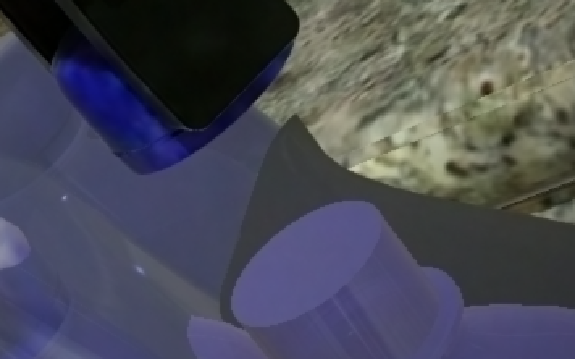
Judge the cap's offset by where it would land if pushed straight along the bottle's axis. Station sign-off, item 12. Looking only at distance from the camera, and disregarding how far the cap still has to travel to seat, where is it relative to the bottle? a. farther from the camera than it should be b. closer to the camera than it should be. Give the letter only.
a

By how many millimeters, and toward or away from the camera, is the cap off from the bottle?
3.4 mm away from the camera.

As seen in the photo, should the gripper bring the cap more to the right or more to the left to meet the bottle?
It should bring it more to the left.

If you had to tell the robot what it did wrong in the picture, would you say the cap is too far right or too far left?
I'd say it's too far right.

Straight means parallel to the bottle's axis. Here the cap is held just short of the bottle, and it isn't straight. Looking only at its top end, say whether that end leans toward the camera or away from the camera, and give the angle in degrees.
Away from the camera, 4°

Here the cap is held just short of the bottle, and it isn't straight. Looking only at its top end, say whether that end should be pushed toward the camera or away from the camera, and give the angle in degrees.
Toward the camera, 4°

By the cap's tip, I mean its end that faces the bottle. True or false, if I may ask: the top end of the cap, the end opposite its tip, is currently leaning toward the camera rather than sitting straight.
False

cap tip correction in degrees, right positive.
-4
